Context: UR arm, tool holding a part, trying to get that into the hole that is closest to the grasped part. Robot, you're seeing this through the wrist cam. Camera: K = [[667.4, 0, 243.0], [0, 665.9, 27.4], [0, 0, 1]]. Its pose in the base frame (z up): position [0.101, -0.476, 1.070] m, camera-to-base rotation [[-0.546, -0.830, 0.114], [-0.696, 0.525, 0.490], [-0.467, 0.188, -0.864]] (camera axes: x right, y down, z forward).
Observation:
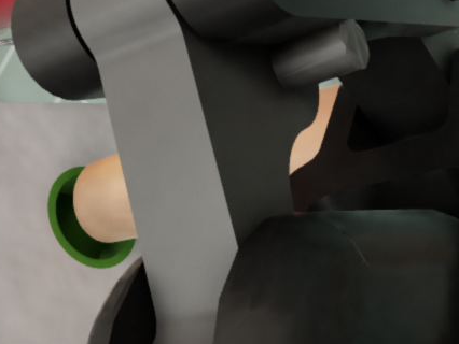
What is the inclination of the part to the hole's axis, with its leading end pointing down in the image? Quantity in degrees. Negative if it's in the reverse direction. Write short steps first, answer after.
Leading end at (100, 201)
50 mm back along its center line: (229, 169)
If it were straight, that would be at (210, 128)
The difference has a component of 44.9 px down in the image
At about 3.76 px/mm, that's 44.9 / 3.76 = 11.9 mm
Its tail end leans asin(11.9 / 50) = 14° that way, so its leading end points up in the image
=> -14

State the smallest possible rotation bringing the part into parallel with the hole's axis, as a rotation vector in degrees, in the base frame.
[1, 0, 14]

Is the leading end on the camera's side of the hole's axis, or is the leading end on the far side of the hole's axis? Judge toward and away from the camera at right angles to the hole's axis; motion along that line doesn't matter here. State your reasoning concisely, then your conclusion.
Leading end at (100, 201), hole at (94, 215)
Gap along the axis ≈ 4.1 mm
Pushed straight in, it lands at (92, 207)
Its miss has a component of 2.7 px away from the camera
Scale that way ≈ 2.56 px/mm
Offset = 2.7 / 2.56 = 1.1 mm
=> far side

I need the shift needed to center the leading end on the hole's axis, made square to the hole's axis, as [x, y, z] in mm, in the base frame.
[-2.5, 0.0, 1.0]

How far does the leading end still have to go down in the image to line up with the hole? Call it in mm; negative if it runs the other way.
2.4

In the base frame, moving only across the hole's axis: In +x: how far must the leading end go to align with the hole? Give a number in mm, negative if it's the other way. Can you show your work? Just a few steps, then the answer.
Move down in the image ≈ 2.4 mm, along [-1.00, 0.00, -0.01]
Move away from the camera ≈ -1.1 mm, along [0.01, 0.00, -1.00]
x: 2.4 × -1.0 + -1.1 × 0.01 = -2.4 mm
=> -2.4
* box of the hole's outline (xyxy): [55, 173, 130, 259]
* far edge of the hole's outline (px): (121, 196)
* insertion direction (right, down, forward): [-0.70, 0.52, 0.49]
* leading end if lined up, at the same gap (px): (102, 210)
